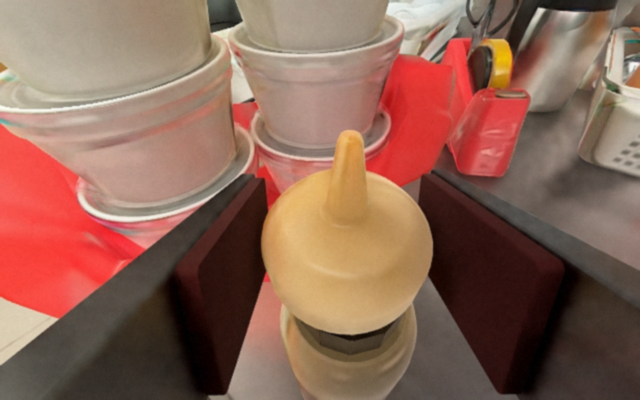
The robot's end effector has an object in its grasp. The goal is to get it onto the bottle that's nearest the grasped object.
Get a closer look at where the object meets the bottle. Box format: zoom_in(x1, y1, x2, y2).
zoom_in(180, 0, 560, 380)
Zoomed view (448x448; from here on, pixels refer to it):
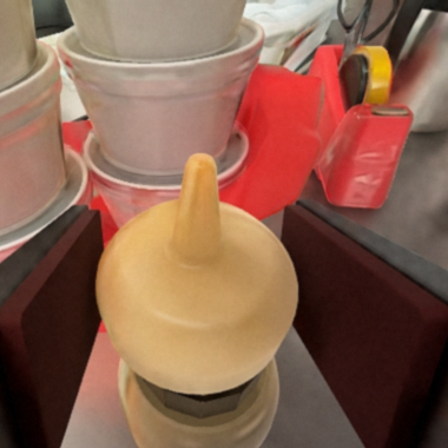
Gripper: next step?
Swing the object's back end 4° farther from the camera, pivoting on its leading end. Shift the object 2 mm right. Then guide it straight on.
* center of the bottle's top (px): (200, 329)
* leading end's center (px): (192, 301)
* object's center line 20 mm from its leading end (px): (195, 249)
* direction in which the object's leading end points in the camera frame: [0.04, 0.65, 0.75]
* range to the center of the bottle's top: 9.1 cm
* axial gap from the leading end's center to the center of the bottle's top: 14 mm
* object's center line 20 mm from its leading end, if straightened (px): (195, 244)
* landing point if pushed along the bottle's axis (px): (191, 329)
